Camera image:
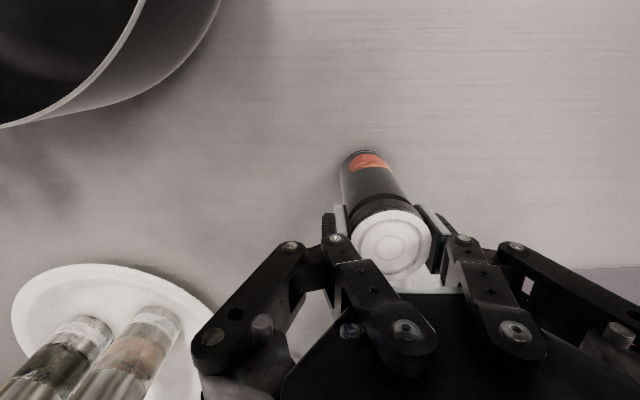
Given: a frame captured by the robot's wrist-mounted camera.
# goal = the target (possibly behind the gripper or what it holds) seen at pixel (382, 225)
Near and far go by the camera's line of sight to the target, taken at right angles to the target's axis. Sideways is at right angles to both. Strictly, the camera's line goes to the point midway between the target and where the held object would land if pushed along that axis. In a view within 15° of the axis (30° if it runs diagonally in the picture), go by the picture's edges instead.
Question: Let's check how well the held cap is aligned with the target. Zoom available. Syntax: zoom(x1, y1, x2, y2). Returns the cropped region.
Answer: zoom(330, 160, 480, 310)
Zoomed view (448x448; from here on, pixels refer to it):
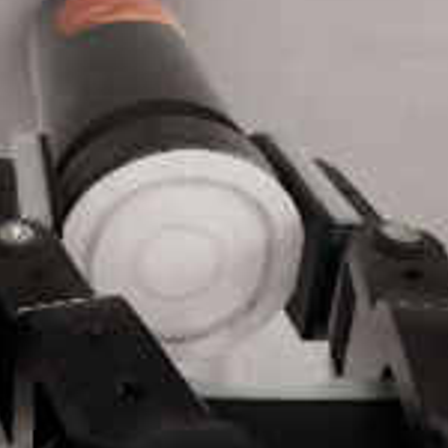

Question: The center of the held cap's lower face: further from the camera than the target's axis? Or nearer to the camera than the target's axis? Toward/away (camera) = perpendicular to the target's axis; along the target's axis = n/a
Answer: Nearer

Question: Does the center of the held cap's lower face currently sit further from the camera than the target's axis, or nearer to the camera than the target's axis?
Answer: Nearer
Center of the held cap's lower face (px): (162, 221)
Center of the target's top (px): (155, 196)
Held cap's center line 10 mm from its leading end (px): (174, 253)
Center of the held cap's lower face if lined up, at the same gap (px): (170, 236)
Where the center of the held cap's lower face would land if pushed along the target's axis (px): (148, 181)
